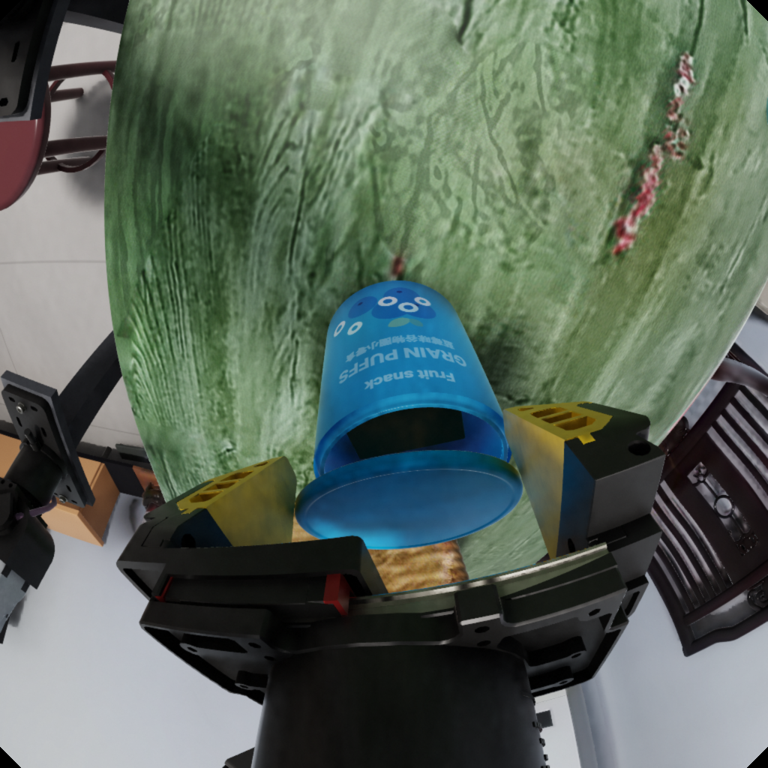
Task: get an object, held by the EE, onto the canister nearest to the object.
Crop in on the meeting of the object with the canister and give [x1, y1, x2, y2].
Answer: [270, 320, 590, 640]
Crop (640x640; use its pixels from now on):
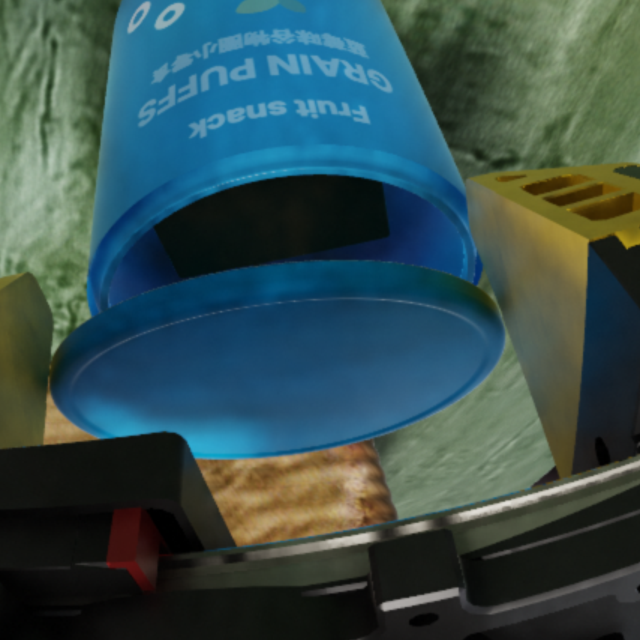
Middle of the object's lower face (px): (279, 375)
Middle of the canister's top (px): (291, 308)
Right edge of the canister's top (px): (476, 277)
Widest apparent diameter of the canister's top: 378 px
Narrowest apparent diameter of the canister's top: 230 px
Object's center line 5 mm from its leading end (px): (281, 396)
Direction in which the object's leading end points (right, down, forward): [-0.07, -0.75, 0.66]
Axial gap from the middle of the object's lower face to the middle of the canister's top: 16.8 mm
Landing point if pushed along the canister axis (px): (271, 315)
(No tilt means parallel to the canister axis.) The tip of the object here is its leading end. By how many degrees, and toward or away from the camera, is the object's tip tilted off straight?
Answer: 9 degrees, toward the camera.
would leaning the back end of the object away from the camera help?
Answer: no
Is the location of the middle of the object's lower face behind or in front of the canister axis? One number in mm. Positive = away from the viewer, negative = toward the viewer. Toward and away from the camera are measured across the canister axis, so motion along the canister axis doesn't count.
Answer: +1.7
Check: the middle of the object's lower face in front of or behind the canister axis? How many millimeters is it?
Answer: Behind, 1.7 mm
